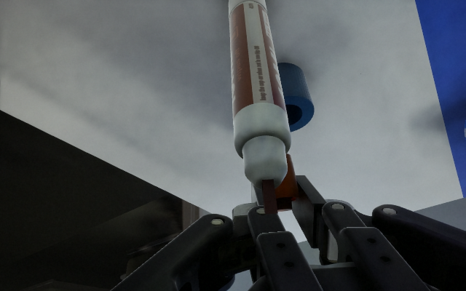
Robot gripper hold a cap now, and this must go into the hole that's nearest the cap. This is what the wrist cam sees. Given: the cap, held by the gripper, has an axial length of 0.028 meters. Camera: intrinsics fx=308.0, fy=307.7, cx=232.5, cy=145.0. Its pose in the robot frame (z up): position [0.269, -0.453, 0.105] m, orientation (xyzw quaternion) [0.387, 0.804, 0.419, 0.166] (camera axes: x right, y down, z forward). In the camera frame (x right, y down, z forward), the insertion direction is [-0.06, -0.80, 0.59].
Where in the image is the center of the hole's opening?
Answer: [285, 115]
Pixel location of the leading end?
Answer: [277, 157]
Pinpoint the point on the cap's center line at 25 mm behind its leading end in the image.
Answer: [282, 203]
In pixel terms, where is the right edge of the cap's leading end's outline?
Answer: [291, 155]
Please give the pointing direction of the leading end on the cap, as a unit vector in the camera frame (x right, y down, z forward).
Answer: [-0.07, -0.94, 0.32]
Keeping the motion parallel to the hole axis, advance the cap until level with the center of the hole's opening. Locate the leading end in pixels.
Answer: [270, 120]
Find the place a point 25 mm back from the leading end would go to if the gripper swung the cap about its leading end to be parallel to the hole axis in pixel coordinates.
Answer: [284, 199]
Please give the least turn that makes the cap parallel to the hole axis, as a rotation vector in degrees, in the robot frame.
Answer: [12, -13, 0]
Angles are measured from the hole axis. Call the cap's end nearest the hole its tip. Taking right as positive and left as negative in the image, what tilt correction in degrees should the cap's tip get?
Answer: -3°
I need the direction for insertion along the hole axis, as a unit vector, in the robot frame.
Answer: [0.00, 0.00, -1.00]
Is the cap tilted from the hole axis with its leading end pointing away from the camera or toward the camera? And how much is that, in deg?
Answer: toward, 17°
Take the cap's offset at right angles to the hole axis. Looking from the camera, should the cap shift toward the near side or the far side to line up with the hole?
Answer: Near side
